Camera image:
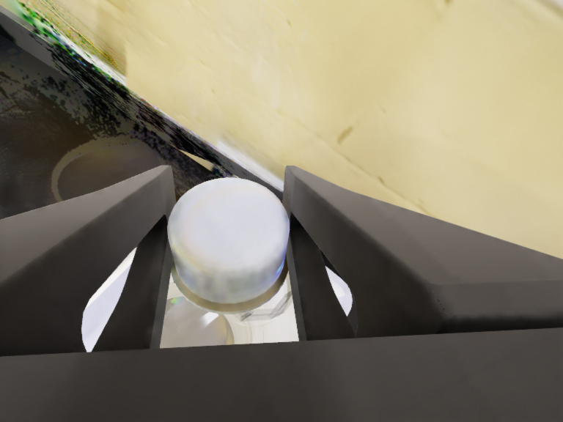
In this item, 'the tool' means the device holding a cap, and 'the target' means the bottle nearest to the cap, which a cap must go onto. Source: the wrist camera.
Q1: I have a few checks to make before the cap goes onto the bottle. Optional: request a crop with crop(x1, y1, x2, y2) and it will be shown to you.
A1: crop(50, 100, 330, 380)
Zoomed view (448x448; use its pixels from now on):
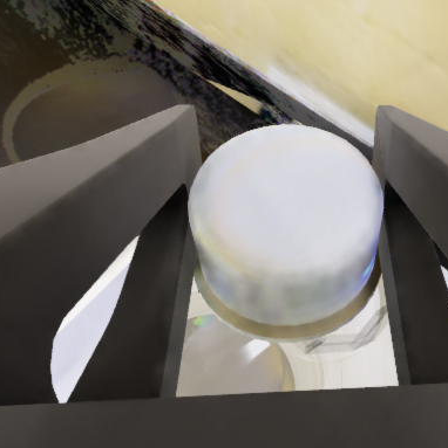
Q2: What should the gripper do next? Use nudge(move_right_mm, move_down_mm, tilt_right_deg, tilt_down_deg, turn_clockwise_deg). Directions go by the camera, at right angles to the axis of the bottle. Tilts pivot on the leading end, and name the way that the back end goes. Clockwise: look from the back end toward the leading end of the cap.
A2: nudge(11.5, 1.5, 12, 15, 0)
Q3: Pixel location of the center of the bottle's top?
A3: (343, 276)
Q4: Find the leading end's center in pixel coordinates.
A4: (289, 254)
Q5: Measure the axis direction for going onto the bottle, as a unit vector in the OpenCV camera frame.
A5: [-0.30, 0.39, 0.87]
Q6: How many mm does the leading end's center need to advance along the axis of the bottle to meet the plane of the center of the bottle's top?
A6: 6.2 mm
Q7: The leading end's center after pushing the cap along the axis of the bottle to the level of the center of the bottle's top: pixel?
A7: (283, 263)
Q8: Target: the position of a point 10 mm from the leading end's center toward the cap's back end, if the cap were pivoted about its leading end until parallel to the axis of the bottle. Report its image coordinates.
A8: (301, 237)
